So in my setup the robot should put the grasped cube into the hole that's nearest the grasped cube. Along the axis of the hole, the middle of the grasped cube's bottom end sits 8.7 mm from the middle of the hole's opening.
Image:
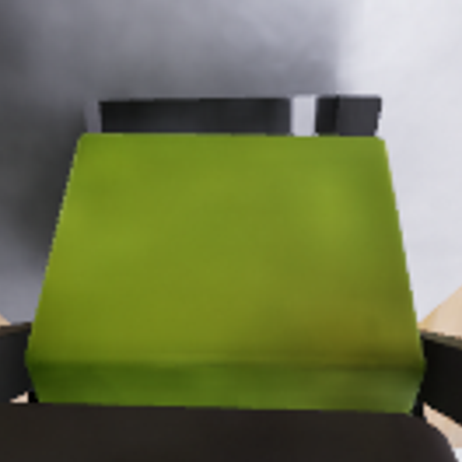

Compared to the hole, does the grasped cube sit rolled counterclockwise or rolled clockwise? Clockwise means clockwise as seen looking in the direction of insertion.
Counterclockwise
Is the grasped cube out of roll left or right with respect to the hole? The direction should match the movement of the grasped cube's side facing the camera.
Left
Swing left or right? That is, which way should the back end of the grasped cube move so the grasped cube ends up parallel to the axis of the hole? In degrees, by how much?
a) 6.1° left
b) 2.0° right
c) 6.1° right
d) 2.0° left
c
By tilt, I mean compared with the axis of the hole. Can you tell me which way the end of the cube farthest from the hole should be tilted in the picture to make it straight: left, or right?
Right
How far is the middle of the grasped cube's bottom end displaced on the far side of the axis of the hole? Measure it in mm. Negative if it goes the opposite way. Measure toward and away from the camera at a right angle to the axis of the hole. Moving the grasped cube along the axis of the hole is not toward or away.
0
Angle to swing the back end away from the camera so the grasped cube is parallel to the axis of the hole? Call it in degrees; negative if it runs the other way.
-1.3
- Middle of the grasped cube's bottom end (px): (229, 243)
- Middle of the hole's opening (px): (229, 215)
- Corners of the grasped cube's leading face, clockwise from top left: (78, 129), (387, 132), (346, 331), (112, 325)
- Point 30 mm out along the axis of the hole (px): (241, 315)
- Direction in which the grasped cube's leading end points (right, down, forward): [0.05, -0.77, 0.63]
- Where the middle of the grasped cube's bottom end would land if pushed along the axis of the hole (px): (226, 216)
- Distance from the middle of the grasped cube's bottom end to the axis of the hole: 1 mm
